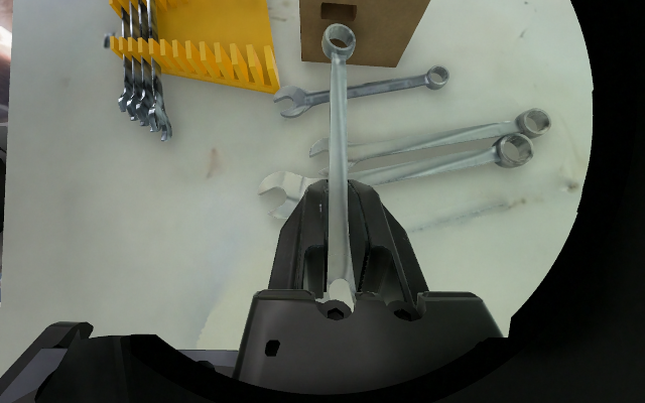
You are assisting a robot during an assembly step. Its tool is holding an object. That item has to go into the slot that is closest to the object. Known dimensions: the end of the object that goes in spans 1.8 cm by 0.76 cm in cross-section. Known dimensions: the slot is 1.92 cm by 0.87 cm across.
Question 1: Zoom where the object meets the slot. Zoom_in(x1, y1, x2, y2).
zoom_in(260, 0, 440, 180)
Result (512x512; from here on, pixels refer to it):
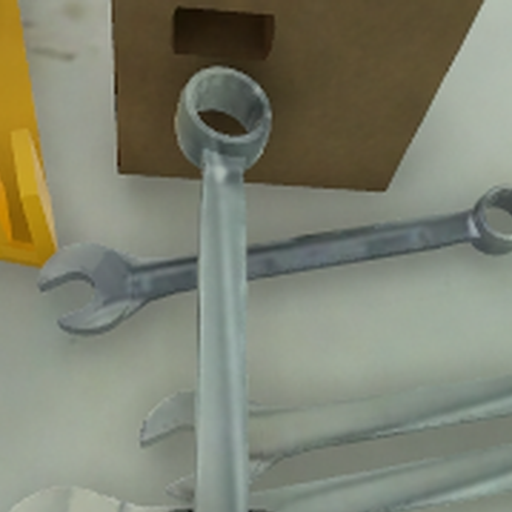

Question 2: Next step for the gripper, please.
Swing the object's back end 2° away from the camera, pivoting on its leading end. Turn it 8° counterclockwise, as seen from its back end. Shift the object 0.006 m towards the camera. Then slide it straight in.

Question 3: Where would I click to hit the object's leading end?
(223, 83)

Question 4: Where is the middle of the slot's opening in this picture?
(222, 35)

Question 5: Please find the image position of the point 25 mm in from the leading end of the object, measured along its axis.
(222, 194)

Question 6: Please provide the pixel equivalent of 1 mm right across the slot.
5.4

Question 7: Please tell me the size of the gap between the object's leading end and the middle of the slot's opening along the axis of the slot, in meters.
0.004

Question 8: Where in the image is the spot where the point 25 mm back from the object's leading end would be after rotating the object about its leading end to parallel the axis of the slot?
(221, 199)

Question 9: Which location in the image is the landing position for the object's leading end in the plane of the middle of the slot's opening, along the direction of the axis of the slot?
(223, 66)
